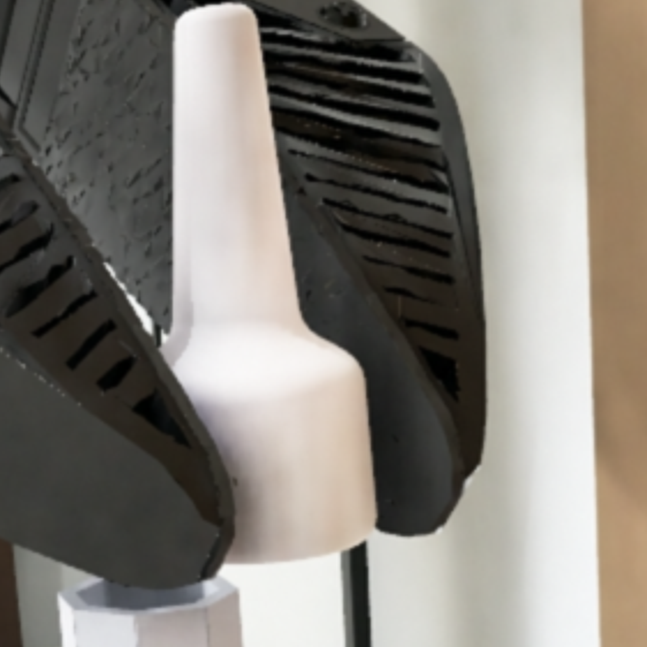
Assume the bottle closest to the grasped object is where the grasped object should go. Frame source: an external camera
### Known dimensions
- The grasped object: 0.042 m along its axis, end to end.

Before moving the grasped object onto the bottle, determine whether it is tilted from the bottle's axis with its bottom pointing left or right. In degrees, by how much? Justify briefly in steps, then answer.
Bottom at x=250, y=539
30 mm back along its center line: x=224, y=168
If it were straight, that would be at x=222, y=169
The difference has a component of 1.9 px right
At about 13.15 px/mm, that's 1.9 / 13.15 = 0.1 mm
Its top leans asin(0.1 / 30) = 0° that way
Answer: 0 degrees
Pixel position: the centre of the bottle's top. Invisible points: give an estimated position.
x=146, y=590
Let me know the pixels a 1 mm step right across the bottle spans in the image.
12.2
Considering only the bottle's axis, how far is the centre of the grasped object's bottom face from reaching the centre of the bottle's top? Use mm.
3.8 mm
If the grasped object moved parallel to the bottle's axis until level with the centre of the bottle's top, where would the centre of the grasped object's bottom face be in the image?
x=254, y=584
